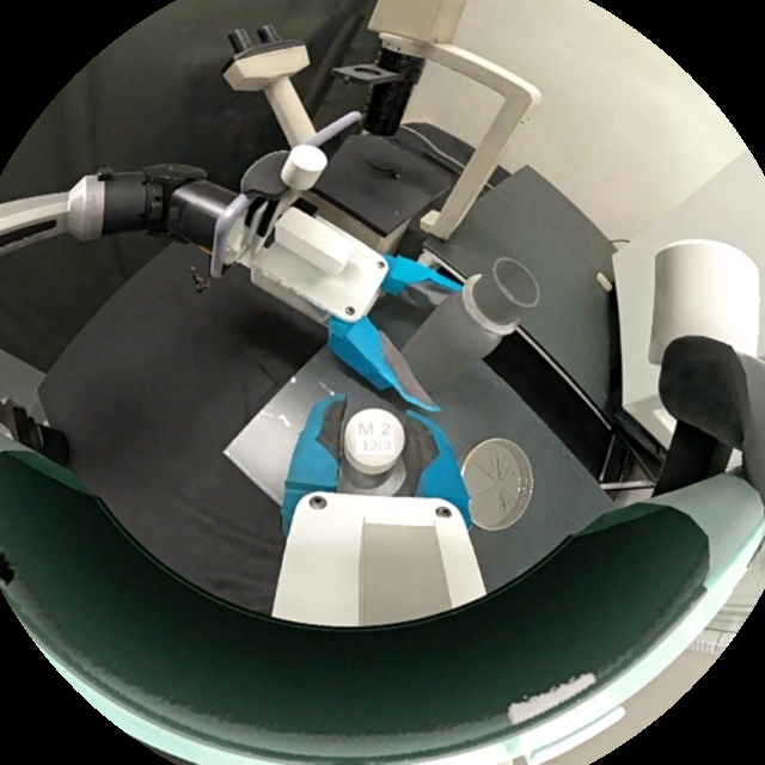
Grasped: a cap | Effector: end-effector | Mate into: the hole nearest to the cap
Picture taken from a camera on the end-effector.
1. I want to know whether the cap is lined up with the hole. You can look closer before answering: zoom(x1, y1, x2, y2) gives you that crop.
zoom(280, 390, 430, 540)
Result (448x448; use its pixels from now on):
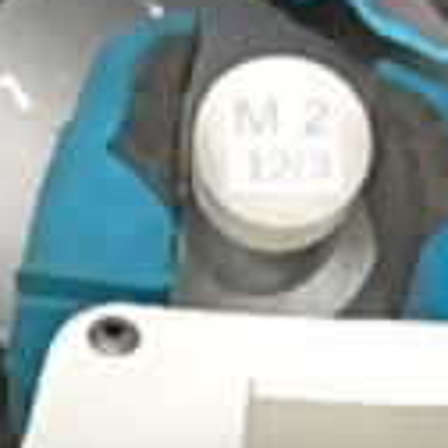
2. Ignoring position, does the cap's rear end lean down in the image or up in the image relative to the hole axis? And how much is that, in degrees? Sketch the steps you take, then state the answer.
Leading end at [275, 168]
20 mm back along its center line: [280, 147]
If it were straight, that would be at [295, 162]
The difference has a component of 15.1 px up in the image
At about 4.39 px/mm, that's 15.1 / 4.39 = 3.4 mm
Its rear end leans asin(3.4 / 20) = 10° that way, so its leading end points down in the image
Final answer: 10 degrees up
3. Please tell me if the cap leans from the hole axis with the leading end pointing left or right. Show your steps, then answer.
Leading end at [275, 168]
20 mm back along its center line: [280, 147]
If it were straight, that would be at [295, 162]
The difference has a component of 13.8 px left
At about 4.31 px/mm, that's 13.8 / 4.31 = 3.2 mm
Its rear end leans asin(3.2 / 20) = 9° that way, so its leading end points right
Final answer: Right
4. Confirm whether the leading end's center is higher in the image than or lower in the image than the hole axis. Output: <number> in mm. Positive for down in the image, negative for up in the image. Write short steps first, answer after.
Leading end at [275, 168], hole at [261, 215]
Gap along the axis ≈ 19.3 mm
Pushed straight in, it lands at [259, 173]
Its miss has a component of 41.5 px up in the image
Scale that way ≈ 3.71 px/mm
Offset = 41.5 / 3.71 = 11.2 mm
Final answer: -11.2
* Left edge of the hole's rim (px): [180, 213]
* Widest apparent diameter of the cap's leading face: 167 px
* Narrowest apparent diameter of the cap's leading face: 160 px
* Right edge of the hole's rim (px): [340, 215]
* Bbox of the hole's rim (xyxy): [180, 134, 340, 296]
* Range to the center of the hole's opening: 24.0 cm
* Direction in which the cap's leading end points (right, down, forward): [-0.09, 0.44, 0.89]
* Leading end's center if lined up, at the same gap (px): [278, 213]
